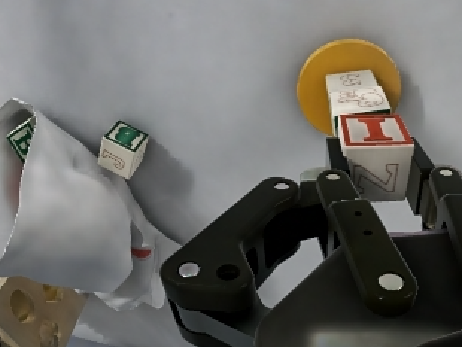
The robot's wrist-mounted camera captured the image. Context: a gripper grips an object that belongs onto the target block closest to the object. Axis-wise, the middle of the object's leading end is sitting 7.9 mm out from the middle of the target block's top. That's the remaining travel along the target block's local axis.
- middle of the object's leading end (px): (367, 140)
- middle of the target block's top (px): (364, 137)

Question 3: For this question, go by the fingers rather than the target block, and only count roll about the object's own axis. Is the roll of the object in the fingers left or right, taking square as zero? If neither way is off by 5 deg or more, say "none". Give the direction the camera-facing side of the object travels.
none

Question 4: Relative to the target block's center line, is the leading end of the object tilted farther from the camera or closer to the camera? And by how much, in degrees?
0 deg

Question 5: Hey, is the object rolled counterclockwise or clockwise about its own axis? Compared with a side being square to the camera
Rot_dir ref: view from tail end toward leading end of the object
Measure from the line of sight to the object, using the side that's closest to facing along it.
clockwise

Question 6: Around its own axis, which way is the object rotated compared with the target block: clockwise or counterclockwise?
clockwise

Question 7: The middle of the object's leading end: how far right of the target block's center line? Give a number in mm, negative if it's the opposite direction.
1

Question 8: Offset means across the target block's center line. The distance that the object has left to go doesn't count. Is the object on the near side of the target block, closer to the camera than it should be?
Yes

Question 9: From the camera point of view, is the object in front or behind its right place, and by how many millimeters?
In front, 2 mm
